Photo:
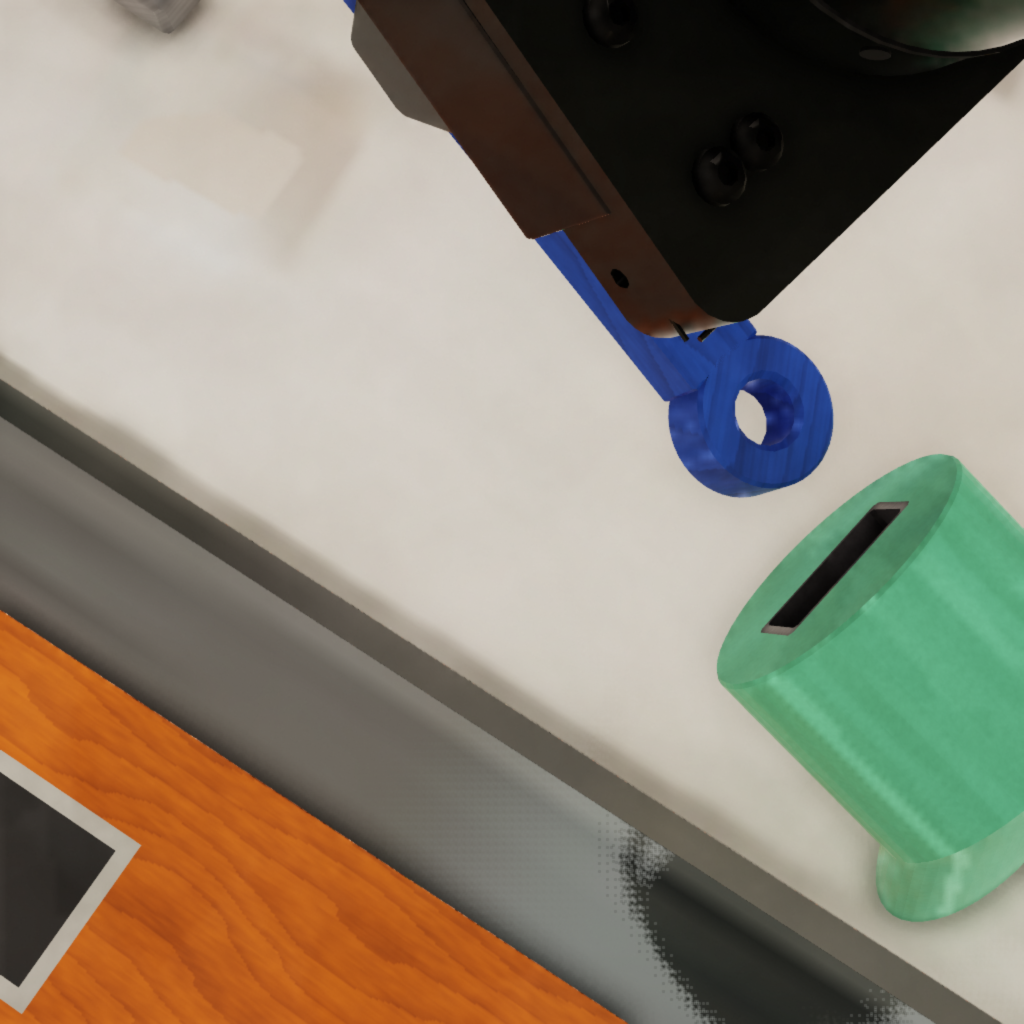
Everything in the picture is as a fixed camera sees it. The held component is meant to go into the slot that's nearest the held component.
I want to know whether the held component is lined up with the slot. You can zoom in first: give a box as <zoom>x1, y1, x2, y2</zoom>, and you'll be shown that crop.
<zoom>570, 310, 960, 700</zoom>
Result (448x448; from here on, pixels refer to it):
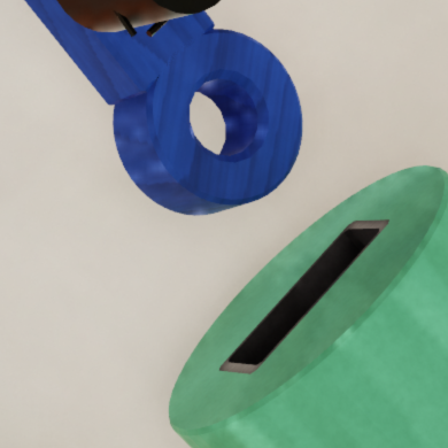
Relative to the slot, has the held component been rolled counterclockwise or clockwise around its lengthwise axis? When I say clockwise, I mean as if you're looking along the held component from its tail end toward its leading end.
counterclockwise
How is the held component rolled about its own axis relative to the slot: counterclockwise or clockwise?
counterclockwise
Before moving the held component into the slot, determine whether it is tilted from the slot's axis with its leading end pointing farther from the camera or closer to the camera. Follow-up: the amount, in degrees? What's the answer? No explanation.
1.4° closer
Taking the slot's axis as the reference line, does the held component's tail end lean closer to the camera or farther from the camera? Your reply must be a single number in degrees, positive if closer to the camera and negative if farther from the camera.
-1.4
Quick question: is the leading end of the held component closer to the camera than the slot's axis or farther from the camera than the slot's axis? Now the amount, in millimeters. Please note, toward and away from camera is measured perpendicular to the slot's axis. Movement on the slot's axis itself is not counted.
12.7 mm farther
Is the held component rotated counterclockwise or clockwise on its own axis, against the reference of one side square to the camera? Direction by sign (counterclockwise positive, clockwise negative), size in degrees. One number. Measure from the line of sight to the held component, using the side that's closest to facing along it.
29.3
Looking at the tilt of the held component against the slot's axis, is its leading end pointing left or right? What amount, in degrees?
5.3° left
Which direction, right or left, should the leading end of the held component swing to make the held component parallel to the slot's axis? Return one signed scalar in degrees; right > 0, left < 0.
5.3
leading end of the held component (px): [261, 190]
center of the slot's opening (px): [303, 295]
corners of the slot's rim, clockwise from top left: [346, 229], [381, 228], [258, 365], [226, 362]
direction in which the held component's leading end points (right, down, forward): [0.63, 0.76, 0.16]
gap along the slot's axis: 9.9 mm
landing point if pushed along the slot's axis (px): [314, 245]
